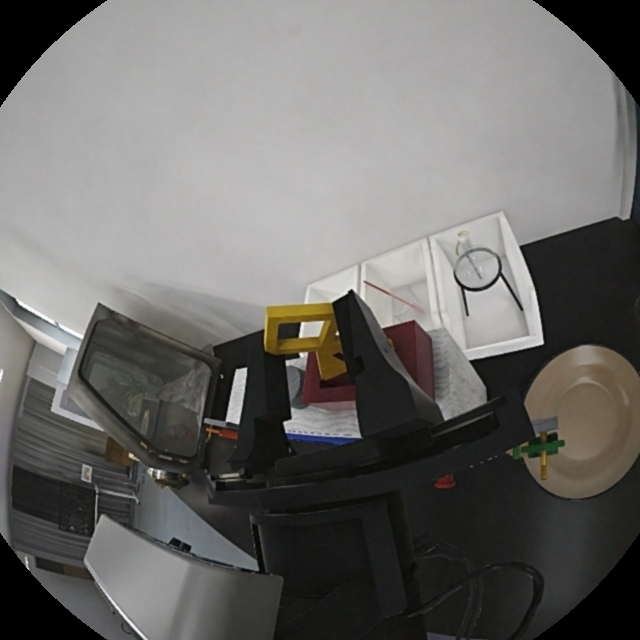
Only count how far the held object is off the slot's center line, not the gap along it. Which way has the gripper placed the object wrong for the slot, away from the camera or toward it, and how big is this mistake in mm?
Toward the camera, 3 mm.
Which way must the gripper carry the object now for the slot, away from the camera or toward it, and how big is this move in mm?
Away from the camera, 3 mm.
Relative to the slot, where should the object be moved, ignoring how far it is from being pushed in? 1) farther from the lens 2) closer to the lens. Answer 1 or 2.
1
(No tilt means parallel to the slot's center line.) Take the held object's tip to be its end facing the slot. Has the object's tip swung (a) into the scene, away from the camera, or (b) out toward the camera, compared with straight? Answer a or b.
a
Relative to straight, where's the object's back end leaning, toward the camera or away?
It's leaning toward the camera.
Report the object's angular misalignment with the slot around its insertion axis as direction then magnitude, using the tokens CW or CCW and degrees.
CCW 17
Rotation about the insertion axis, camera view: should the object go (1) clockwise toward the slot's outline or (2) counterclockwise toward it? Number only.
1
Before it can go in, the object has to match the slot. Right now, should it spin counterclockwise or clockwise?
clockwise
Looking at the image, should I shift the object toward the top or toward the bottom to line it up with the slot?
Shift it toward the bottom of the image.
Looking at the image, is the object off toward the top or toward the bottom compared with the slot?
It's off toward the top of the image.
